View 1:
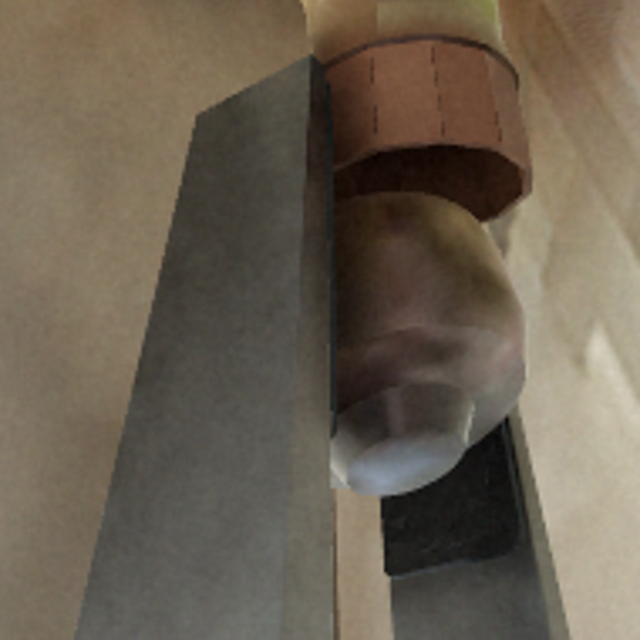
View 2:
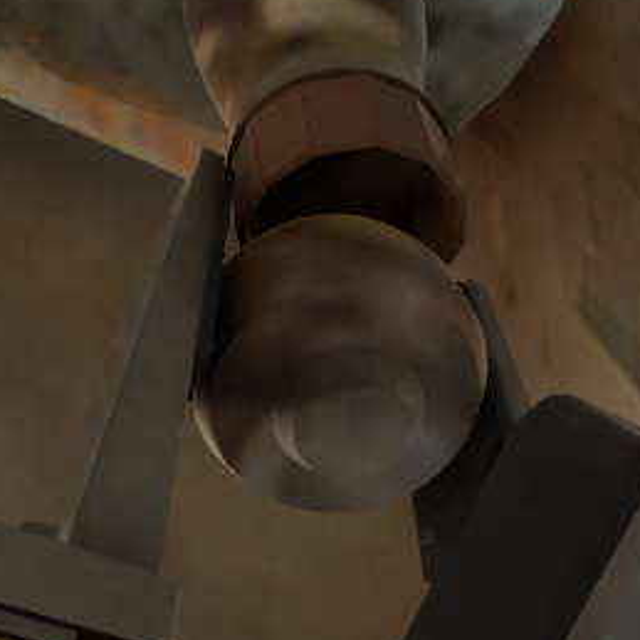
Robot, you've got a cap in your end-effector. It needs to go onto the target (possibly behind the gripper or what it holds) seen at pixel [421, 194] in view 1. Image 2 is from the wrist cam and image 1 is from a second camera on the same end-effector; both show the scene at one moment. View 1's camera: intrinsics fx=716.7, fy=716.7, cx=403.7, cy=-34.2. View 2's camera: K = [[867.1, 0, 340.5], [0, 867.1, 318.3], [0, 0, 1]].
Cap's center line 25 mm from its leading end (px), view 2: (352, 425)
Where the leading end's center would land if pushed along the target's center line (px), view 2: (321, 288)
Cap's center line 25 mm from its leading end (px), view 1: (403, 454)

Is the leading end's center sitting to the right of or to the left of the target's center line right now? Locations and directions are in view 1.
Left
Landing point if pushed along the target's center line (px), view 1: (363, 217)
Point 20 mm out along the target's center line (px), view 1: (435, 329)
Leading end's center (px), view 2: (329, 335)

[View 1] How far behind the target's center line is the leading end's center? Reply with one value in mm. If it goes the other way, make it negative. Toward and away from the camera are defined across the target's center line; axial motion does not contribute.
+7
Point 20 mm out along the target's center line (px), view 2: (373, 329)
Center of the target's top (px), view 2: (353, 237)
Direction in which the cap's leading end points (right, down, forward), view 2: [-0.13, -0.46, 0.88]
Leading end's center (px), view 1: (366, 283)
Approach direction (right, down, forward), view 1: [-0.09, -0.74, 0.66]

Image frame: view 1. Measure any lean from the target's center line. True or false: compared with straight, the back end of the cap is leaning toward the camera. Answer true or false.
true

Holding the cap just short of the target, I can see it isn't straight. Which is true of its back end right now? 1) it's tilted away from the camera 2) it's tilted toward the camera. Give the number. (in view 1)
2

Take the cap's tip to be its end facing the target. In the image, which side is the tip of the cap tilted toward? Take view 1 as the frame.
Left
